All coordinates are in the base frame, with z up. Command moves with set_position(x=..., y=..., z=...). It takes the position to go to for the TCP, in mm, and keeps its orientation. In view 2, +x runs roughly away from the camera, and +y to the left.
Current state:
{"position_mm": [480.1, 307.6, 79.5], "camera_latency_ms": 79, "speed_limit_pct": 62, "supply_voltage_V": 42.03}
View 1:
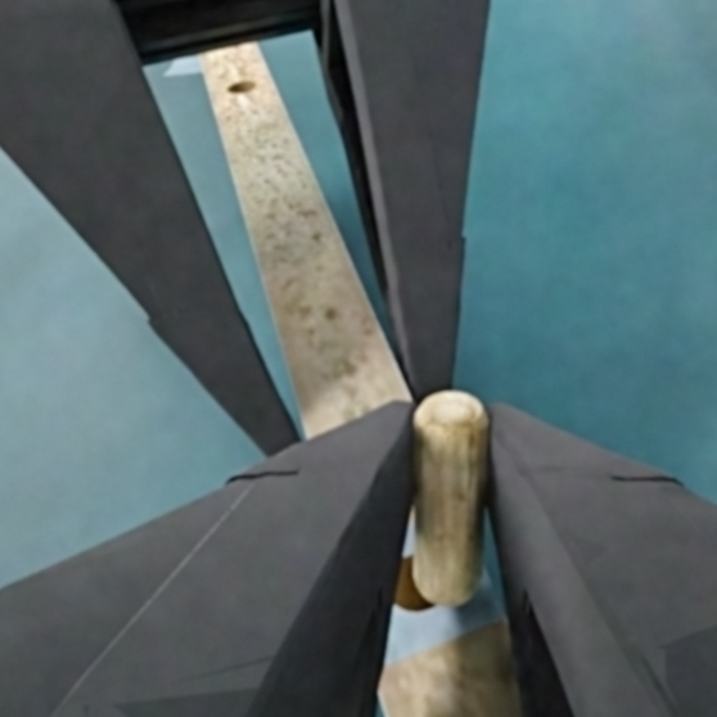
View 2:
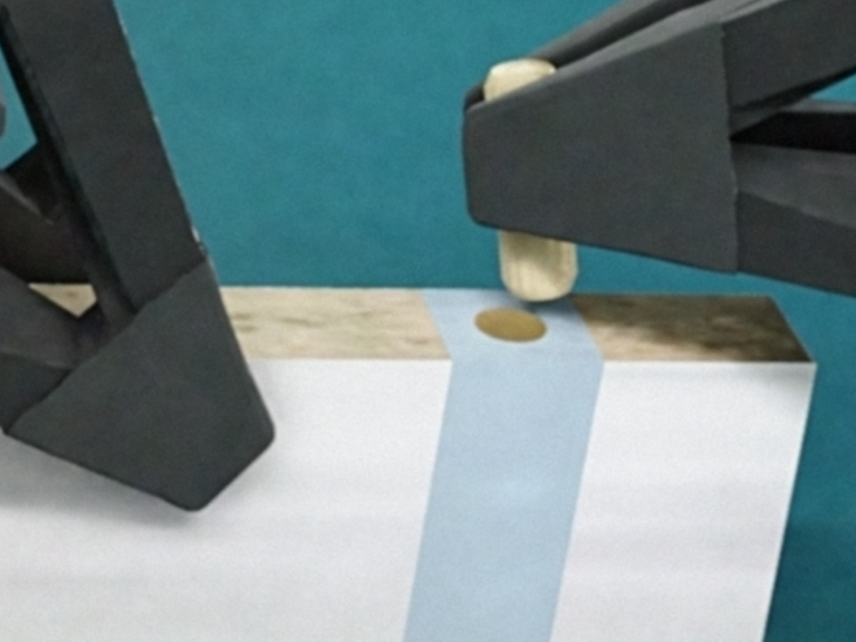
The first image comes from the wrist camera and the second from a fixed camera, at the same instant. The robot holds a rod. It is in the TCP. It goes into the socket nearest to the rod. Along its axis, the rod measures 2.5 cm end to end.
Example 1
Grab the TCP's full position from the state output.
[480.1, 307.6, 79.5]

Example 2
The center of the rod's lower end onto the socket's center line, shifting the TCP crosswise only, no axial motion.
set_position(x=476.4, y=310.5, z=79.5)
